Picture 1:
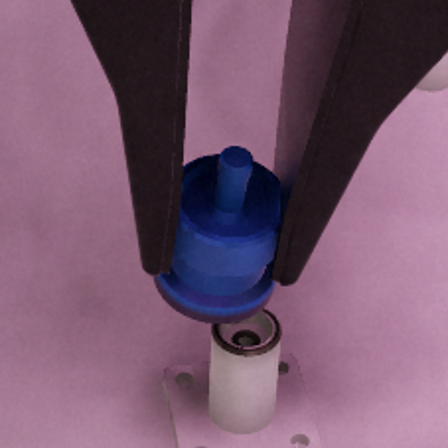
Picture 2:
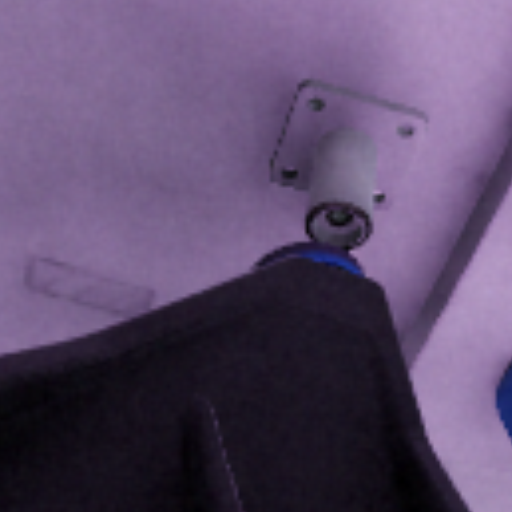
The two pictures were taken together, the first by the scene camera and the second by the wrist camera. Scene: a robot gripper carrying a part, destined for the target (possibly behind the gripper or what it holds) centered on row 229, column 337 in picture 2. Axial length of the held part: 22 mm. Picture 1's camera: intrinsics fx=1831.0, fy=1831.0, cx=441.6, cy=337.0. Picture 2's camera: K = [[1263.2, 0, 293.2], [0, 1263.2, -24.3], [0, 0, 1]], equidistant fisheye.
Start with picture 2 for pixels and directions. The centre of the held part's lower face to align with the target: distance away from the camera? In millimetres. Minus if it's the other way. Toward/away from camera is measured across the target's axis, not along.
-3.1

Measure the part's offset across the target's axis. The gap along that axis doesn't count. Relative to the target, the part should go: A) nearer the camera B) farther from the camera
A

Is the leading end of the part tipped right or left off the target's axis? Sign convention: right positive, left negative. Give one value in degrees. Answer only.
-10.1

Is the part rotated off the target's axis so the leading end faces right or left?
left

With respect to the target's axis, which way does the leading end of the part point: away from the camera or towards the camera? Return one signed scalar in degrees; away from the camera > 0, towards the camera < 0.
0.7

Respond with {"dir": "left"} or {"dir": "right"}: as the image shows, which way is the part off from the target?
{"dir": "left"}

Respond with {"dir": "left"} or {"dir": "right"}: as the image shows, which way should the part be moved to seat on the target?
{"dir": "right"}
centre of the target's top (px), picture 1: [246, 327]
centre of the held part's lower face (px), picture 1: [214, 276]
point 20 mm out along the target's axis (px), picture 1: [254, 204]
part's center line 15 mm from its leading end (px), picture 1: [229, 197]
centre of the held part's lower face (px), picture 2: [305, 281]
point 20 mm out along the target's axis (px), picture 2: [324, 349]
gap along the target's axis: 6.7 mm
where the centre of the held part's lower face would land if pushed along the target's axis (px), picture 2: [310, 243]
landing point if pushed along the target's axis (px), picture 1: [212, 315]

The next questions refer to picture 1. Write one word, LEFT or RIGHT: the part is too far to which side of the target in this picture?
LEFT

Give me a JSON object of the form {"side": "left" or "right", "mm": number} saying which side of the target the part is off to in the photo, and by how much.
{"side": "left", "mm": 4.2}

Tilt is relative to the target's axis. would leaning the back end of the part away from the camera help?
yes

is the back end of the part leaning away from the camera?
no
